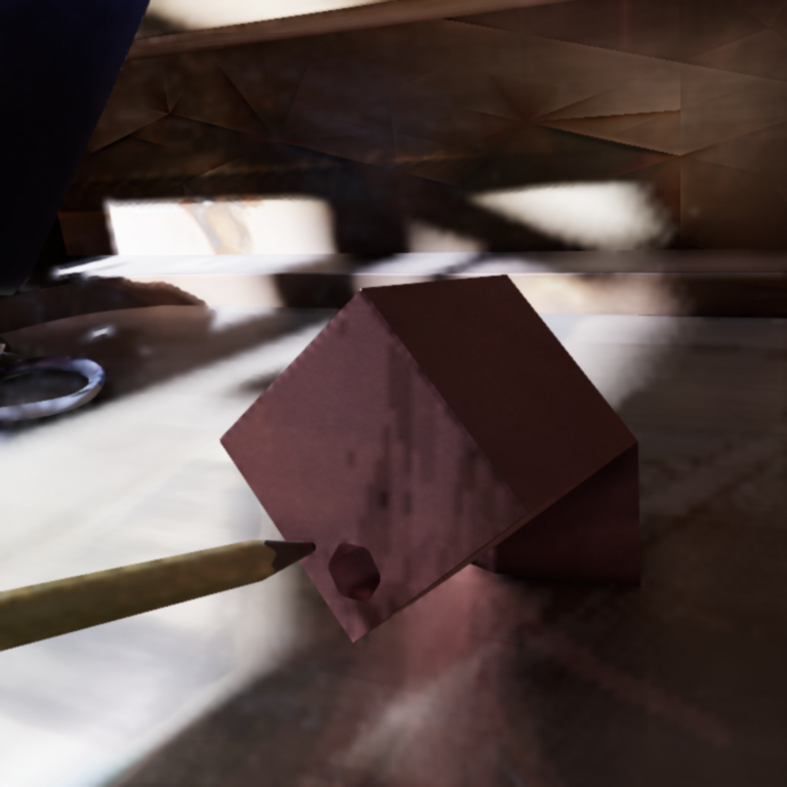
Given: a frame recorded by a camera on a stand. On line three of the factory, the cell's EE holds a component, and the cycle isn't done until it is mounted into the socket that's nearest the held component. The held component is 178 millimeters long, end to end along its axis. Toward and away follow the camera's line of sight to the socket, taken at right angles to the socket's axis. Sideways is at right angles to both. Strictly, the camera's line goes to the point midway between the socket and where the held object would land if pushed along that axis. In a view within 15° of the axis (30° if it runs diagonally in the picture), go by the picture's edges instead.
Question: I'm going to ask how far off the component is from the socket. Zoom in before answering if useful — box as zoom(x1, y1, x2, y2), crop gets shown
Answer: zoom(170, 380, 420, 630)
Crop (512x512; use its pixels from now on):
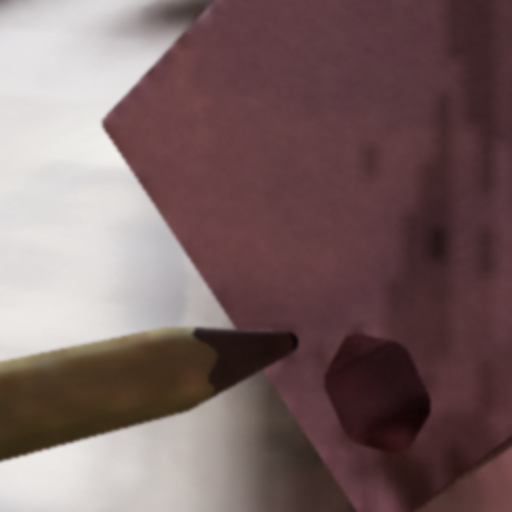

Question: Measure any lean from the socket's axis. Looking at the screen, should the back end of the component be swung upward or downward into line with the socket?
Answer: downward

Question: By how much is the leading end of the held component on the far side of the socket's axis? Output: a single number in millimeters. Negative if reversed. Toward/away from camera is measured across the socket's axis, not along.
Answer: 4.8

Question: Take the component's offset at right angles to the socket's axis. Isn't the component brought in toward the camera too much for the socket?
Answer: No

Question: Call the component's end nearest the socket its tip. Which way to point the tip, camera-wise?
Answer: Toward the camera.

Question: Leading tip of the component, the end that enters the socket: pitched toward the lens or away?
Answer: Away
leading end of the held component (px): [293, 341]
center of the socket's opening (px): [376, 393]
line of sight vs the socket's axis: 40°
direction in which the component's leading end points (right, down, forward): [0.52, 0.00, 0.85]
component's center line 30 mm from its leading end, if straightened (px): [71, 450]
